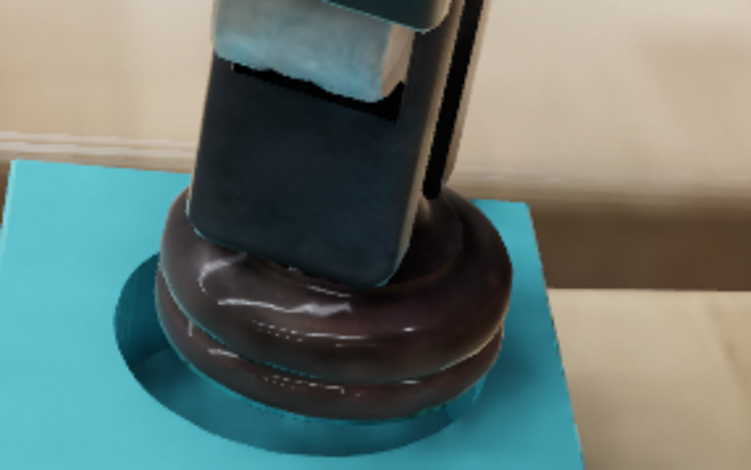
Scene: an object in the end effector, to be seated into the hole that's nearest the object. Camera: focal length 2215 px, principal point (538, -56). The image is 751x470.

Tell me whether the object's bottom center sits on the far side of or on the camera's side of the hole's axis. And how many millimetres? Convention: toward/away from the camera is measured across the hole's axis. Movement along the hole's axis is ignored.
0.5 mm to the camera's side
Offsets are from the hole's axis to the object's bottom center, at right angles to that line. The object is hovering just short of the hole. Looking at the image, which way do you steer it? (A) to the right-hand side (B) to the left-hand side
B
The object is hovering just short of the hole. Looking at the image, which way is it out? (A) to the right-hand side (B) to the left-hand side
A
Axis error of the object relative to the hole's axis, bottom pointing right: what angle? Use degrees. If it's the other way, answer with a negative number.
0
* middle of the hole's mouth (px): (302, 333)
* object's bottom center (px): (327, 320)
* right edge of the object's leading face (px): (498, 348)
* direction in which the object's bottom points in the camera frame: [-0.19, 0.88, 0.43]
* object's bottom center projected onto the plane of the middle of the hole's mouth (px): (324, 339)
